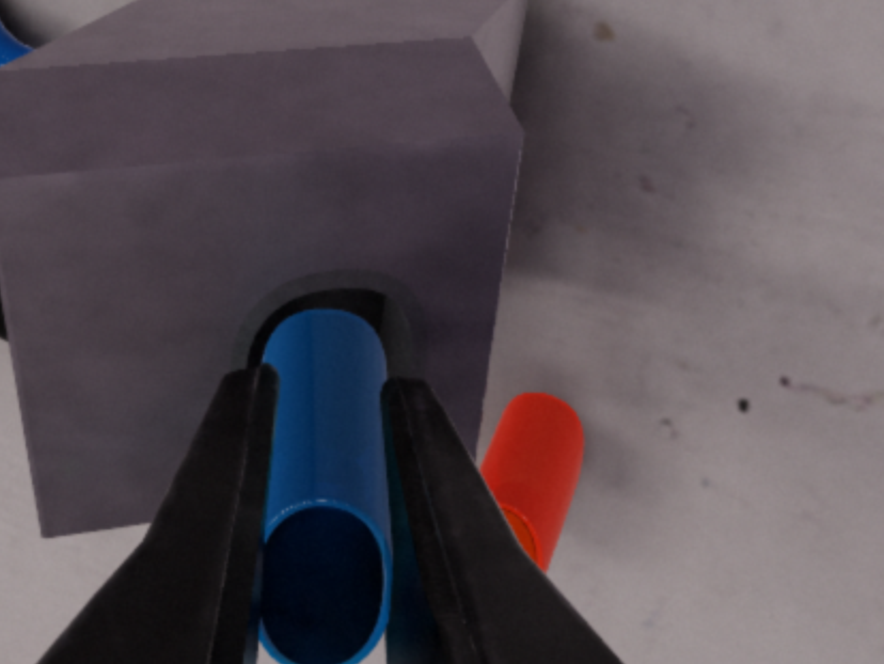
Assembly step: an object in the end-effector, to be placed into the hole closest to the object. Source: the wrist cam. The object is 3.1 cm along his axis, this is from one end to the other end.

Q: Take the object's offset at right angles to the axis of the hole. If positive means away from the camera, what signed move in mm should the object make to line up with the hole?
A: +2.0 mm
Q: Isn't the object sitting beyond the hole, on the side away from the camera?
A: No
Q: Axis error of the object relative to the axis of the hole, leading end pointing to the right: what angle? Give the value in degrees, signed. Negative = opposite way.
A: 9.4
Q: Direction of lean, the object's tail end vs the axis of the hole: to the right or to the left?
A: left
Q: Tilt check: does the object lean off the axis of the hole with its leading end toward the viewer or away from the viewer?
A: away
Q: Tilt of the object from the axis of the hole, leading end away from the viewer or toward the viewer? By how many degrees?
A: 9.3° away
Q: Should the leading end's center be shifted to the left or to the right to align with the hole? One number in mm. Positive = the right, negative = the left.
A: 1.1
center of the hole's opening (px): [328, 382]
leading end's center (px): [323, 394]
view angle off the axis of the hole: 48.5°
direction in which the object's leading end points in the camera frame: [-0.02, -0.44, 0.90]
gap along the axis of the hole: 3.5 mm
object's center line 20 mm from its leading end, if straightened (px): [354, 526]
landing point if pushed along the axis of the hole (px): [318, 374]
